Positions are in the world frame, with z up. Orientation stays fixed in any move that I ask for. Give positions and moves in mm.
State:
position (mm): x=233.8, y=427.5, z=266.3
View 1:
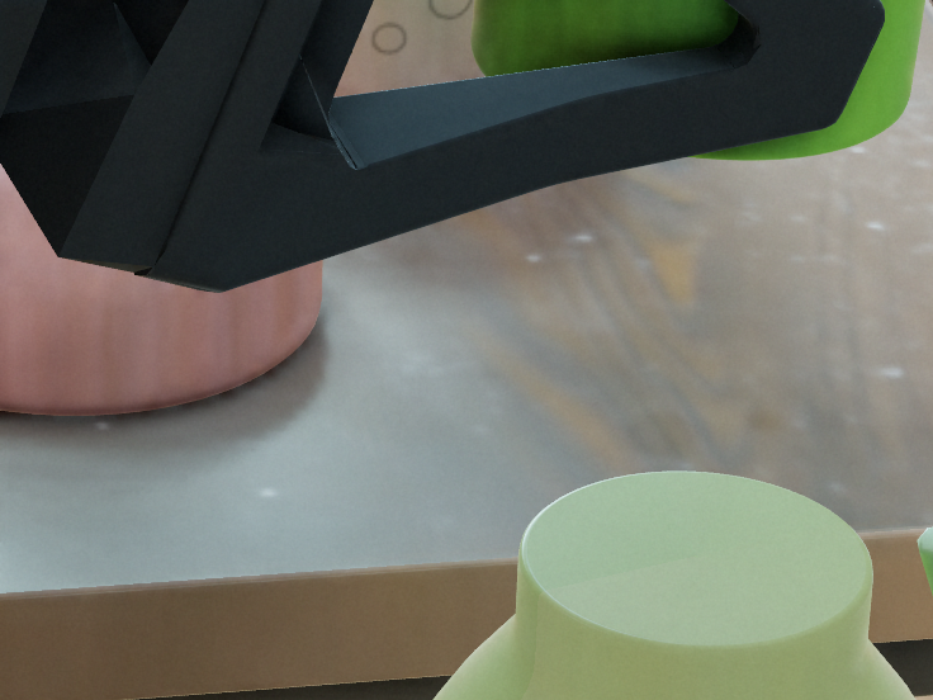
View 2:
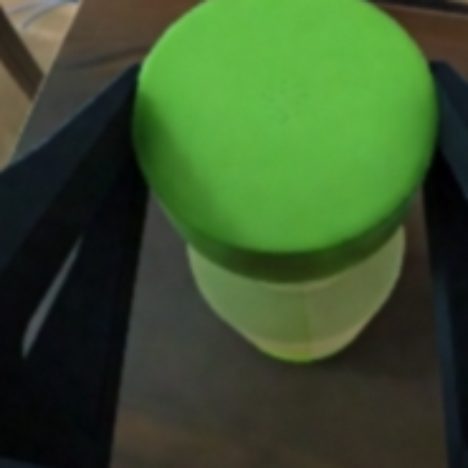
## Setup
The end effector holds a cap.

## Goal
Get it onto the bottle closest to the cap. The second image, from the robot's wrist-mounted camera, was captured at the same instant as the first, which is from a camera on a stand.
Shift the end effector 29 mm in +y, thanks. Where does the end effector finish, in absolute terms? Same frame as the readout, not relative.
x=233.8, y=456.5, z=266.3
